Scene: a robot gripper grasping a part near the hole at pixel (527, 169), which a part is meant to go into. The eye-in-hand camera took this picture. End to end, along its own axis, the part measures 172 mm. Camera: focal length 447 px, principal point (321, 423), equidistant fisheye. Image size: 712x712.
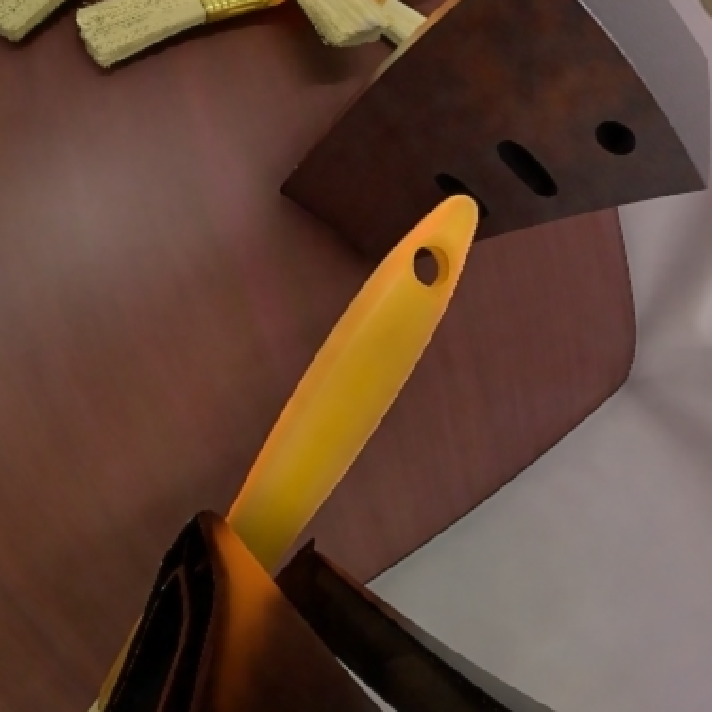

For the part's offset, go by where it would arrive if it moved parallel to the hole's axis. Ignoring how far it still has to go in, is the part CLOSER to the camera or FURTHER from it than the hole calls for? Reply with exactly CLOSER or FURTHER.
CLOSER
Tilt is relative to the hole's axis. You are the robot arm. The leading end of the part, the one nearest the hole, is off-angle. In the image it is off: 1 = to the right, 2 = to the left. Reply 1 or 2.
1
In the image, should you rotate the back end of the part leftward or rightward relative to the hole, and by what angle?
Rightward, 3.7°
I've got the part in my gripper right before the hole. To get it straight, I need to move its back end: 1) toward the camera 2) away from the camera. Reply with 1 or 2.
1
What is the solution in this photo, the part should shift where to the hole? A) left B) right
B
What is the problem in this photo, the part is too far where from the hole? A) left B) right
A
